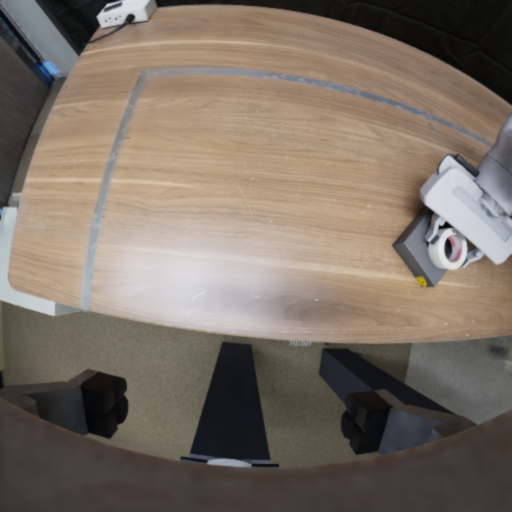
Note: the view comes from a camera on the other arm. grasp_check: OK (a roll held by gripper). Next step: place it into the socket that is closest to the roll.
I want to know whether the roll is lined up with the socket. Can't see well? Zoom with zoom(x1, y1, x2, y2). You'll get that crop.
zoom(360, 200, 480, 320)
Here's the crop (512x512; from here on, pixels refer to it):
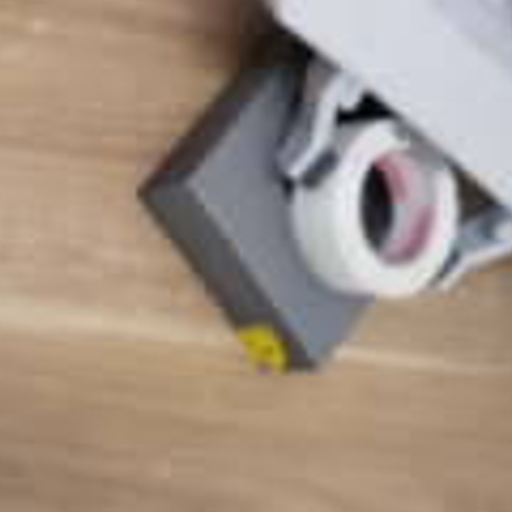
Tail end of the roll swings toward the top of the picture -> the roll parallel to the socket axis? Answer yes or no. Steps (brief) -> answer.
Leading end at (354, 209)
20 mm back along its center line: (385, 209)
If it were straight, that would be at (388, 203)
The difference has a component of 4.7 px toward the bottom of the picture
At about 2.65 px/mm, that's 4.7 / 2.65 = 1.8 mm
Its tail end leans asin(1.8 / 20) = 5° that way, so its leading end points toward the top of the picture
So: yes
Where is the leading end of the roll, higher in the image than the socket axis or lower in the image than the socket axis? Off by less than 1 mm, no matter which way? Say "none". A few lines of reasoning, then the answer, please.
Leading end at (354, 209), socket at (340, 162)
Gap along the axis ≈ 4.3 mm
Pushed straight in, it lands at (347, 210)
Its miss has a component of 48.9 px toward the bottom of the picture
Scale that way ≈ 2.53 px/mm
Offset = 48.9 / 2.53 = 19.3 mm
So: lower
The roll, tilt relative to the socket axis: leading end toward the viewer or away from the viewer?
away
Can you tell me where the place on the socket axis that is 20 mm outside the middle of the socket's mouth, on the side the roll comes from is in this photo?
(373, 154)
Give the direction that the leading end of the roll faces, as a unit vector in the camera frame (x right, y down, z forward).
[0.02, -0.02, 1.00]
